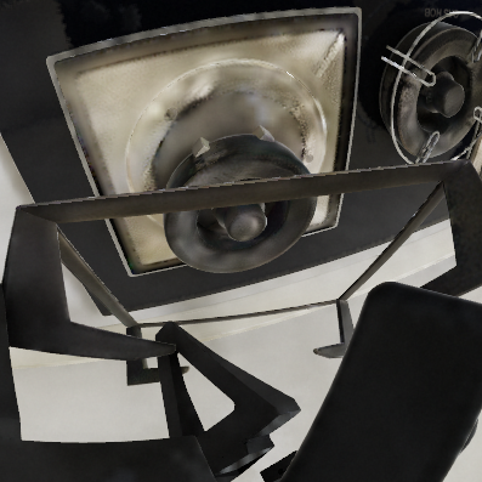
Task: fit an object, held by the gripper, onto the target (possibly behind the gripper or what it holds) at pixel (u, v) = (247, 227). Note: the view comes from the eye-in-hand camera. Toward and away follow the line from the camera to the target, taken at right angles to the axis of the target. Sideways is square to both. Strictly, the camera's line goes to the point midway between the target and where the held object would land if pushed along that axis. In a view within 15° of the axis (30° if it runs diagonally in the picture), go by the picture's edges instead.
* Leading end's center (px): (250, 277)
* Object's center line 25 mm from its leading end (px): (256, 312)
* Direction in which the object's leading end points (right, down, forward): [-0.06, -0.82, 0.58]
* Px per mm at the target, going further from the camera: 0.9
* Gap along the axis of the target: 44.1 mm
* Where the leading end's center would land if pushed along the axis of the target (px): (233, 232)
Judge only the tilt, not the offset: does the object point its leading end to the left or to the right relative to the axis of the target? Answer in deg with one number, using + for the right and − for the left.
11
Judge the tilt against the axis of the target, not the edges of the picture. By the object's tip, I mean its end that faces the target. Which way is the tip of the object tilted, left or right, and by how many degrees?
Right, 11 degrees
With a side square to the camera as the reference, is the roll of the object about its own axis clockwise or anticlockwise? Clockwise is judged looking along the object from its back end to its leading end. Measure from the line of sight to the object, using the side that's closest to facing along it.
Clockwise
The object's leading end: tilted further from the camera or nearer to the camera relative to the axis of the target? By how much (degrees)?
14° nearer
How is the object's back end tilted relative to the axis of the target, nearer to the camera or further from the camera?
Further
